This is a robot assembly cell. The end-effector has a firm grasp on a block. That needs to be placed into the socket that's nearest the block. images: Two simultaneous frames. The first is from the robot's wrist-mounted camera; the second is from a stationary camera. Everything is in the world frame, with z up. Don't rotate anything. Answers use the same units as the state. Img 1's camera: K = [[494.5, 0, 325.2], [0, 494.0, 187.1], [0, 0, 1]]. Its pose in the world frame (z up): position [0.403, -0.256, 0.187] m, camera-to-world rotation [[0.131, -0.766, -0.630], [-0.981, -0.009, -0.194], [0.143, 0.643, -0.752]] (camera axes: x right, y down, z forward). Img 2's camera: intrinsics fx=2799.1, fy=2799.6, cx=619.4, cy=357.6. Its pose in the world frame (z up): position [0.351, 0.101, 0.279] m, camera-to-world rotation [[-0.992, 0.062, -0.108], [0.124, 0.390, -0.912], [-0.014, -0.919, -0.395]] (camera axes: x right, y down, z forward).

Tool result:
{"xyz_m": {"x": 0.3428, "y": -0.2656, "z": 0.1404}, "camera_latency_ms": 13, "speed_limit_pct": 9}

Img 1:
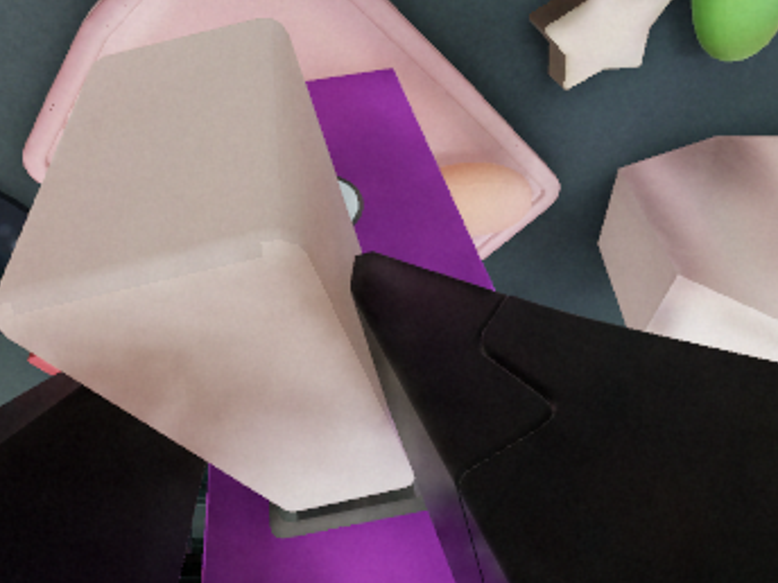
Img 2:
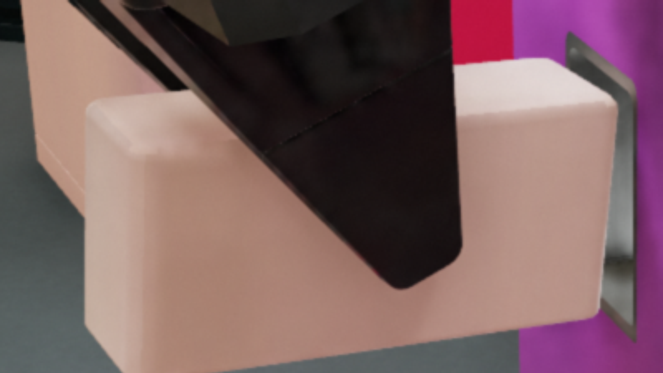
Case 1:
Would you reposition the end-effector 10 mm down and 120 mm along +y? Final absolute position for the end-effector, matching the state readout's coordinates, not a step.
{"x": 0.3428, "y": -0.1456, "z": 0.1304}
